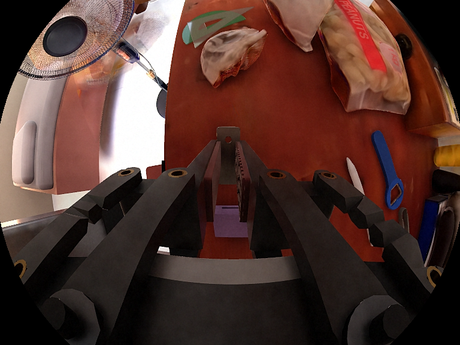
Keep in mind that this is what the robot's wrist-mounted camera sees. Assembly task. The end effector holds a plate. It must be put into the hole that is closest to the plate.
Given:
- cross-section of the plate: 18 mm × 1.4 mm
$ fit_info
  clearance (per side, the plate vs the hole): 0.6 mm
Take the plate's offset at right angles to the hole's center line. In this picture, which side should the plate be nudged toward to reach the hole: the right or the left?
It should be nudged toward the right.

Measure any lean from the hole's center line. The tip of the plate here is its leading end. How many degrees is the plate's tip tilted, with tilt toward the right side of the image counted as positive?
-3°

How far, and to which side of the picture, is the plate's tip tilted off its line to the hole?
3° to the left

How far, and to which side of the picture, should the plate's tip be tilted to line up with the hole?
3° to the right
